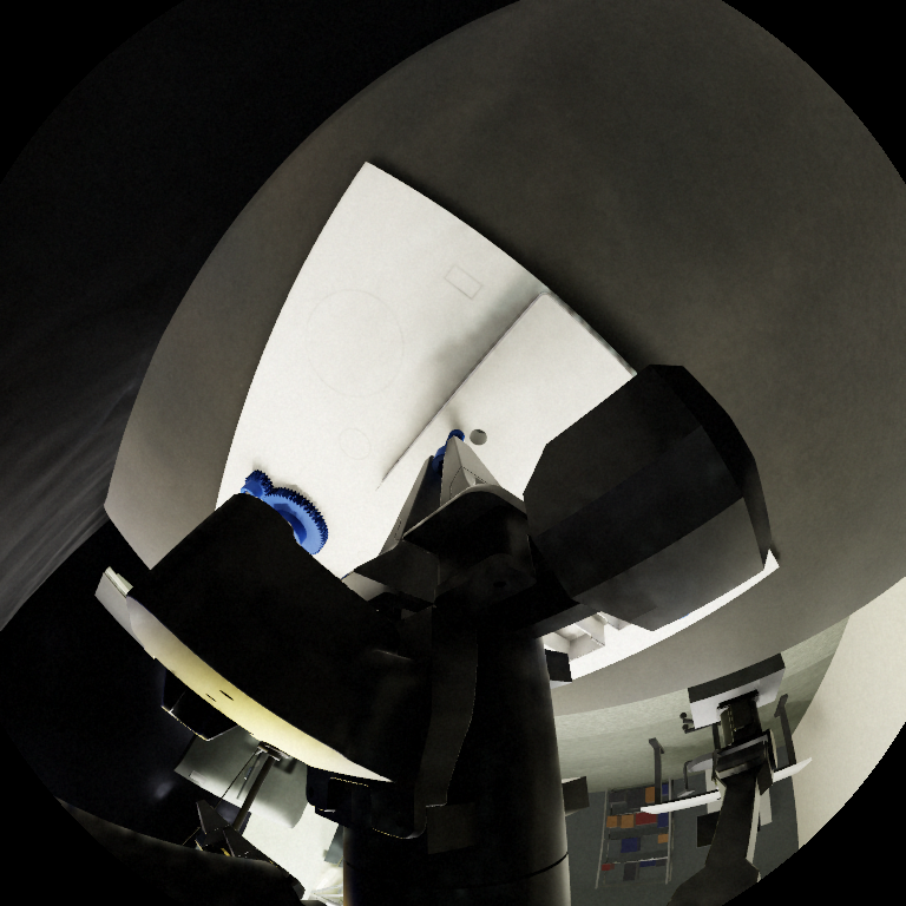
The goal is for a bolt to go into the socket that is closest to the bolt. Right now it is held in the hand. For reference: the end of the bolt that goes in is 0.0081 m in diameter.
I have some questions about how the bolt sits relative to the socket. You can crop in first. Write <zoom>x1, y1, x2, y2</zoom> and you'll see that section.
<zoom>390, 370, 510, 490</zoom>
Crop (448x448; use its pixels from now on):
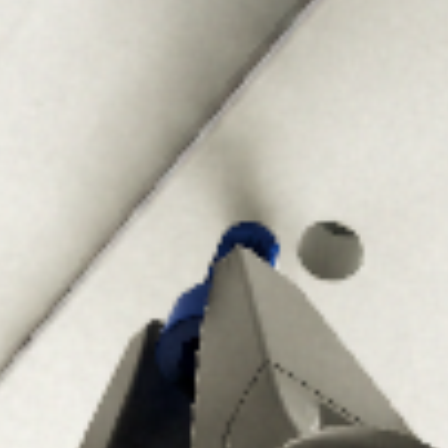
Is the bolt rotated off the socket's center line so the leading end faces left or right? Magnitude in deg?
Hard to tell from this view: probably between 16.0° left and 21.0° right. I'd look again from closer, or from another side.
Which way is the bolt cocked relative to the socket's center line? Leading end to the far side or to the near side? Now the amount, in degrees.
Hard to tell from this view: probably between 30.0° to the near side and 7.0° to the far side. A closer look or another angle would help.
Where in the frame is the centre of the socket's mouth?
[329, 251]
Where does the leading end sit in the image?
[249, 246]
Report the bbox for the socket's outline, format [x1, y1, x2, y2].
[297, 221, 362, 281]
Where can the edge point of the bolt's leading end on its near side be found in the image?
[259, 222]
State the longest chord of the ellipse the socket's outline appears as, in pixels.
67 px
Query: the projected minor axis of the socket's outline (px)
59 px
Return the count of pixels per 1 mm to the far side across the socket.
6.6
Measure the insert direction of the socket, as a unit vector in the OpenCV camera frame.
[0.22, -0.48, 0.85]
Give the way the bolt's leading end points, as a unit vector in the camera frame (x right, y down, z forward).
[0.18, -0.51, 0.84]
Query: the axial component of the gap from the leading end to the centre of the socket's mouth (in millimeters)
2.0 mm
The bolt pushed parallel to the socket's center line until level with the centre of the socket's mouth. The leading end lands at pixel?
[252, 240]
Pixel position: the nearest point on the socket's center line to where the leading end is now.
[327, 258]
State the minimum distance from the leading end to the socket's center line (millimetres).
10.6 mm
